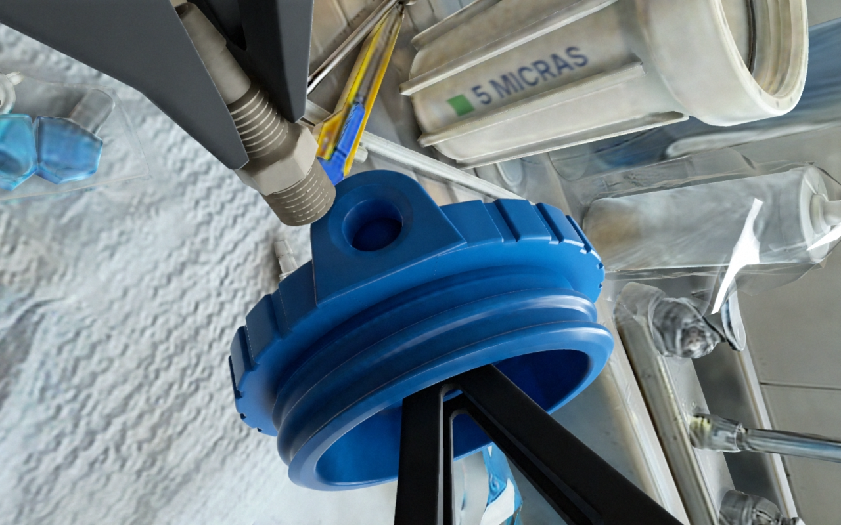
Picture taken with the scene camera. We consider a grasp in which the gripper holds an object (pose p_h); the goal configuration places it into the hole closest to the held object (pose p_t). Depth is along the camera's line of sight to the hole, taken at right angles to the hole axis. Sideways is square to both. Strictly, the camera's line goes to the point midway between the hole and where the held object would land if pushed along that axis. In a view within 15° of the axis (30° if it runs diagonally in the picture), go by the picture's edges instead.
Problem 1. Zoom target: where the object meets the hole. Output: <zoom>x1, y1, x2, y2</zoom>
<zoom>150, 0, 530, 380</zoom>
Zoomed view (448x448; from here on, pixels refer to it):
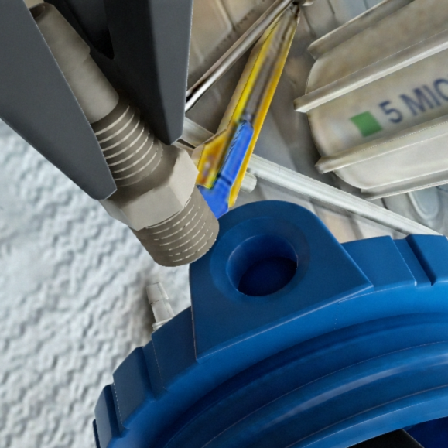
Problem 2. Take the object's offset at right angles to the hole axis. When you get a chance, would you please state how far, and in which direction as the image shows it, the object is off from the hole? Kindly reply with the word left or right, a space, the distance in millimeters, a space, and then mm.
left 10.2 mm
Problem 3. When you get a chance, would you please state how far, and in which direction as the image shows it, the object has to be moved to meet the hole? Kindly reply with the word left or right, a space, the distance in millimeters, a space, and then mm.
right 10.2 mm
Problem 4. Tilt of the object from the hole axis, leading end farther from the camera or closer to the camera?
Closer
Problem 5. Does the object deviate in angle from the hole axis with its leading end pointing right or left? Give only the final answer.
Right
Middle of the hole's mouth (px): (259,259)
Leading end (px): (186,240)
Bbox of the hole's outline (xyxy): [215, 221, 304, 299]
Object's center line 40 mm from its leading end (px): (51,44)
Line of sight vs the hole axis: 35°
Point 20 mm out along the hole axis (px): (229,193)
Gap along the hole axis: 8.1 mm
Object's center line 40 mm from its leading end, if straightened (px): (83,69)
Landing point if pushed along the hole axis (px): (200,264)
